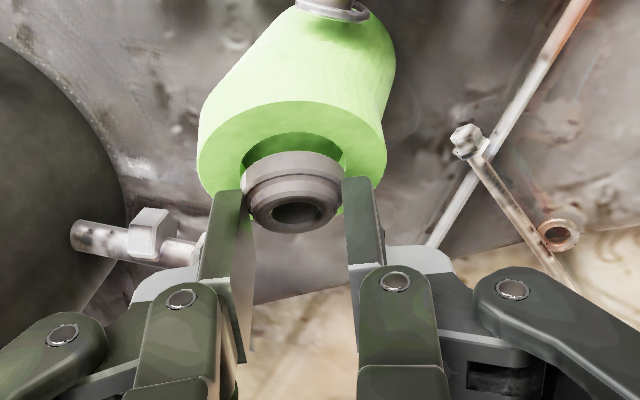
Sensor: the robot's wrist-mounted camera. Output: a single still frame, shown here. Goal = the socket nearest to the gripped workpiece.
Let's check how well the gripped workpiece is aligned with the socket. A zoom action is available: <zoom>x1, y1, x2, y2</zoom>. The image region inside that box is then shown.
<zoom>150, 60, 360, 270</zoom>
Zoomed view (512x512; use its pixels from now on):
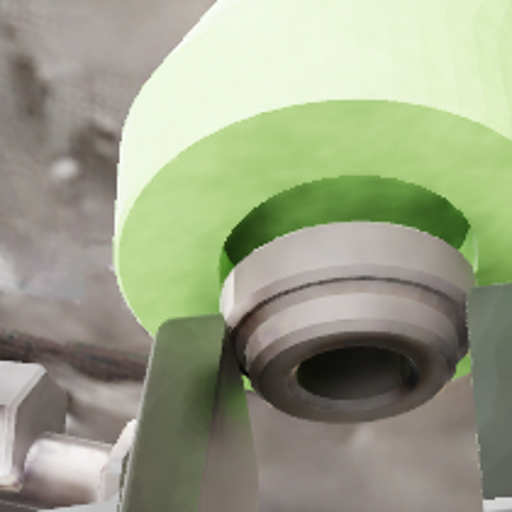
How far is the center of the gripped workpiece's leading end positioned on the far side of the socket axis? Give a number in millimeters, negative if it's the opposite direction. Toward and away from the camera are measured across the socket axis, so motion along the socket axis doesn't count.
0.5
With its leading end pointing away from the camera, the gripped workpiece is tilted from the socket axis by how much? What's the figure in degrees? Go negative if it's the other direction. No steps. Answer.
-8
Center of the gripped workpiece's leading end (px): (348, 290)
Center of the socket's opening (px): (348, 268)
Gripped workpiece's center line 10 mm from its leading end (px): (353, 380)
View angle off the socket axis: 49°
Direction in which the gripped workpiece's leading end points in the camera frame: [-0.07, -0.86, 0.50]
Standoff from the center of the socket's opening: 2.4 mm
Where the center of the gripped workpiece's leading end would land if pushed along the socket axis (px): (347, 272)
